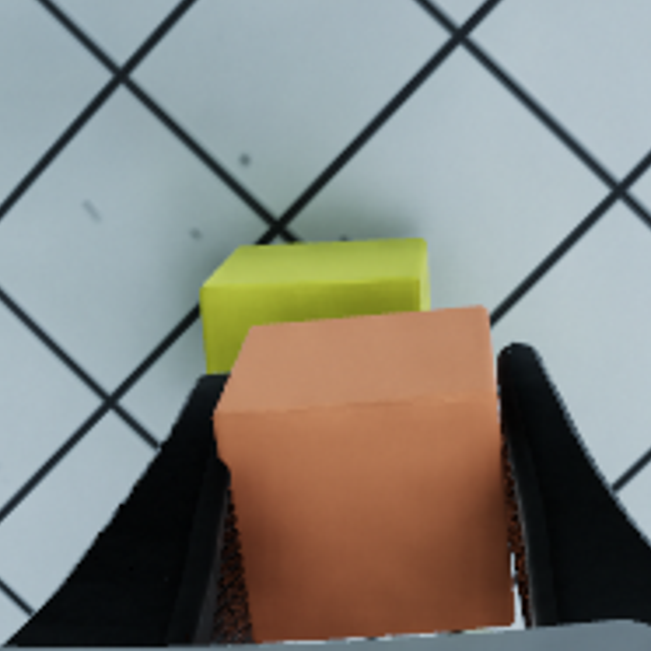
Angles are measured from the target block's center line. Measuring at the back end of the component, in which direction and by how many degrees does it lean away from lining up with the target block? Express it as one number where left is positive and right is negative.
-3°
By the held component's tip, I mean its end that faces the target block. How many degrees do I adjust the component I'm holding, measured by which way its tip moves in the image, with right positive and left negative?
3°
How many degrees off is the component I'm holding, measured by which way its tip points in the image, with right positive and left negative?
-3°
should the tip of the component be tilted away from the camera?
yes
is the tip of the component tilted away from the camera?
no
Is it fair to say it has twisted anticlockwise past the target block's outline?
Yes
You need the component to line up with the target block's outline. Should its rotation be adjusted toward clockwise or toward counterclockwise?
It should be adjusted toward clockwise.
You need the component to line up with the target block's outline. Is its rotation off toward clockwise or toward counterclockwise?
It's off toward counterclockwise.
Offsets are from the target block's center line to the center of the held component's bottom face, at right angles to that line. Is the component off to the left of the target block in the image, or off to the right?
It's off to the right.
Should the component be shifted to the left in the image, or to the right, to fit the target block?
It should be shifted to the left.
